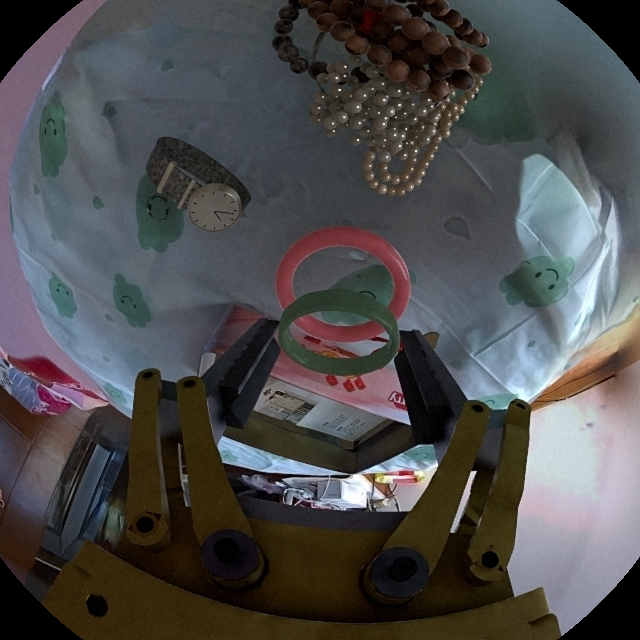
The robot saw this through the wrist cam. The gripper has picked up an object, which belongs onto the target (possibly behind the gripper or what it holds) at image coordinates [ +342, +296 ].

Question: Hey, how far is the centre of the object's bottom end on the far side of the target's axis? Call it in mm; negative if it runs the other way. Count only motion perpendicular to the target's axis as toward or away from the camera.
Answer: 10.5

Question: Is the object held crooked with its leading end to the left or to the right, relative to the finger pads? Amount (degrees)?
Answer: 1° right

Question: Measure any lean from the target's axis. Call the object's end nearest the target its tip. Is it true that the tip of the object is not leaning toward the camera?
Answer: No

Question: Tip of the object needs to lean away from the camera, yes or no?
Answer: Yes
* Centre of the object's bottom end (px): [339, 329]
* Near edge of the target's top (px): [346, 234]
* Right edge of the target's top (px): [407, 303]
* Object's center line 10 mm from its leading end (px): [338, 344]
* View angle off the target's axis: 36°
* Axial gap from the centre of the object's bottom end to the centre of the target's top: 18.4 mm
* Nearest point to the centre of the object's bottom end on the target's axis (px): [340, 316]
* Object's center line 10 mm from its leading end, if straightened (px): [338, 342]
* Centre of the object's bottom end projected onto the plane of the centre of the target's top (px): [341, 310]
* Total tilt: 10°
